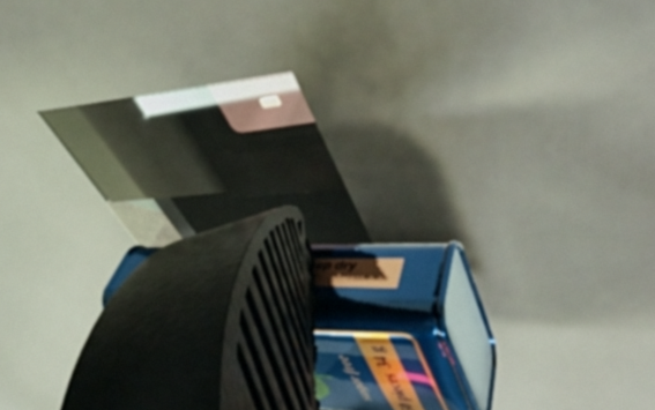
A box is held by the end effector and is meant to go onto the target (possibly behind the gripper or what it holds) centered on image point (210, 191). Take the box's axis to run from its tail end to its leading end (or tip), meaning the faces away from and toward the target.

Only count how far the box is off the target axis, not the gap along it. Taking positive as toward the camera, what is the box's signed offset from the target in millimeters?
-2 mm
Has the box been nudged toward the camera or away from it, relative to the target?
Away from it
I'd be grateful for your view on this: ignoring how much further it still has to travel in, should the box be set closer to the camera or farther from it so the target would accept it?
closer
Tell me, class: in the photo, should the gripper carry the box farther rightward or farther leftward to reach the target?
It should carry it farther leftward.
